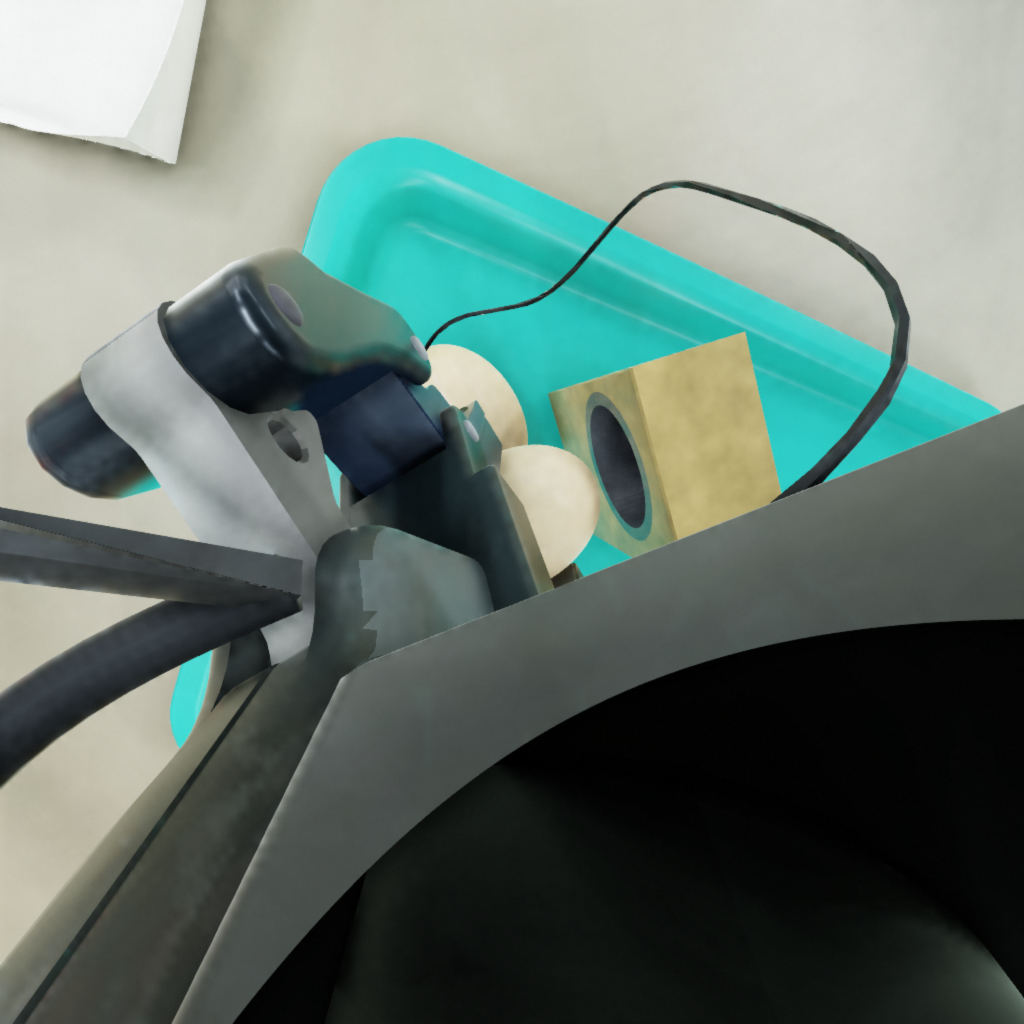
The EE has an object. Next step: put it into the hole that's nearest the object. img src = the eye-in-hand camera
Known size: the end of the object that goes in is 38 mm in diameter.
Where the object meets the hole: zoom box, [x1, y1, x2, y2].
[410, 340, 690, 620]
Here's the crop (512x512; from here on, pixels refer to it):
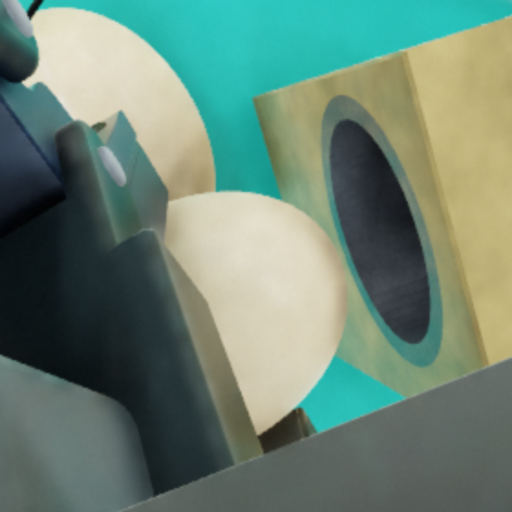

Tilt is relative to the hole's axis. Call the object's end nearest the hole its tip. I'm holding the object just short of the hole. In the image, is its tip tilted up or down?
Up

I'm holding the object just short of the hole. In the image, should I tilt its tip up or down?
Down

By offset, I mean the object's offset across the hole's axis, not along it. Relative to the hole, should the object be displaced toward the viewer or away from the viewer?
Away from the viewer

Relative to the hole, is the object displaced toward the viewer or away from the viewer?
Toward the viewer

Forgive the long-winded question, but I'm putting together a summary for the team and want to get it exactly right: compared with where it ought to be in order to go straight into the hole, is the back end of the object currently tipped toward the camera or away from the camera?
Away

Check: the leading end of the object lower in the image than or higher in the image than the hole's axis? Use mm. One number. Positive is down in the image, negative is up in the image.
-1

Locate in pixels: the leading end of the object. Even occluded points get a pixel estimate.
[331, 245]

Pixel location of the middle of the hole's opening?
[376, 233]

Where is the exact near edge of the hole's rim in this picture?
[414, 220]

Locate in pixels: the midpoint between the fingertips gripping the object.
[188, 321]

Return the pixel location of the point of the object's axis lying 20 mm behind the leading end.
[231, 305]

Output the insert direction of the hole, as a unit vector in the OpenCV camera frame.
[0.94, -0.32, 0.10]

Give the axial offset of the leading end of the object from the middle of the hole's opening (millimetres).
11 mm

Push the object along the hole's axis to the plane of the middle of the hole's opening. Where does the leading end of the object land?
[389, 225]
